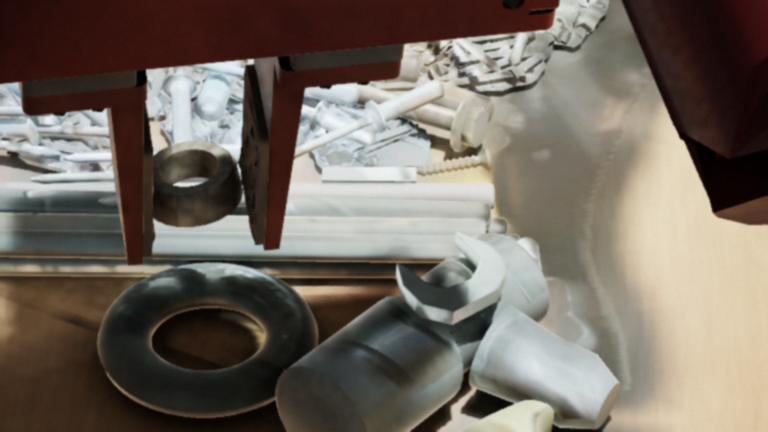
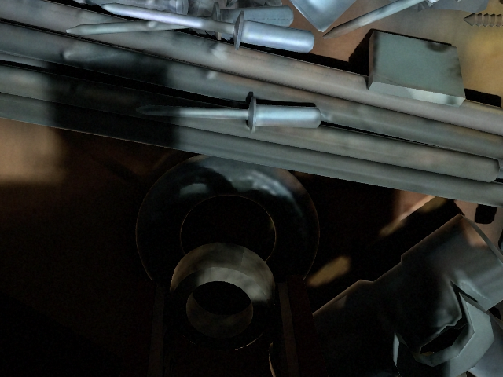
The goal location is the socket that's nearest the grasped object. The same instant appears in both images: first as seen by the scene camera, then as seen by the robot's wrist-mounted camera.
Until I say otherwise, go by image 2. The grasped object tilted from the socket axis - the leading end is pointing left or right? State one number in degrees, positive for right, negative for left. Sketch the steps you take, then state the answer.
Leading end at (223, 288)
10 mm back along its center line: (218, 315)
If it were straight, that would be at (222, 315)
The difference has a component of 4.1 px left
At about 4.92 px/mm, that's 4.1 / 4.92 = 0.8 mm
Its rear end leans asin(0.8 / 10) = 5° that way, so its leading end points right
So: +5
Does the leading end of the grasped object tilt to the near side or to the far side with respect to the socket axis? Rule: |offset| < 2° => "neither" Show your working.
Leading end at (223, 288)
10 mm back along its center line: (218, 315)
If it were straight, that would be at (222, 315)
The difference has a component of 0.6 px to the near side
At about 4.1 px/mm, that's 0.6 / 4.1 = 0.1 mm
Its rear end leans asin(0.1 / 10) = 1° that way, so its leading end points to the far side
So: neither
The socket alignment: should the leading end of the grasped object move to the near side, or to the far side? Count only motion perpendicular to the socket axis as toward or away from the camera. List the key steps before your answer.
Image 2: leading end at (223, 288), socket at (228, 245)
Image 1: leading end at (193, 196), socket at (207, 323)
Let g be the gap along the axis, d the offset away from image 2's camera, and s the offset to the right in image 2
s ≈ -1.1 mm
In image 2 it looks 9.5 mm out along the axis: 0.48 g + 0.88 d + 0.01 s = 9.5
In image 1 it looks 29.3 mm out along the axis: 0.76 g - 0.65 d + 0.05 s = 29.3
Solving: g = 32.6 mm, d = -7.0 mm
So: far side
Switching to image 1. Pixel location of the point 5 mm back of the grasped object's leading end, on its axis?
(190, 179)
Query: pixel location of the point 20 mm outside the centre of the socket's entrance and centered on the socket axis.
(203, 257)
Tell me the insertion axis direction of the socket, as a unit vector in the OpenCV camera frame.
[0.00, 0.78, 0.62]
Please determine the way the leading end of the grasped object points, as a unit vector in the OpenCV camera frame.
[0.09, 0.78, 0.62]
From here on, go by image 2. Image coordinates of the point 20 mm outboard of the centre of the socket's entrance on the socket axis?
(228, 284)
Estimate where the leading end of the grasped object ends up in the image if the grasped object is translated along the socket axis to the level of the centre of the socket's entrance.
(224, 222)
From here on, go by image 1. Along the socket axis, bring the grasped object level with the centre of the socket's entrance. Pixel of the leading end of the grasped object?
(199, 304)
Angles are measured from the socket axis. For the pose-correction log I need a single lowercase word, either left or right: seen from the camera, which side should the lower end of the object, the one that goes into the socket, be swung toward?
left
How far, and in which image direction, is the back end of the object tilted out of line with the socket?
5° to the left
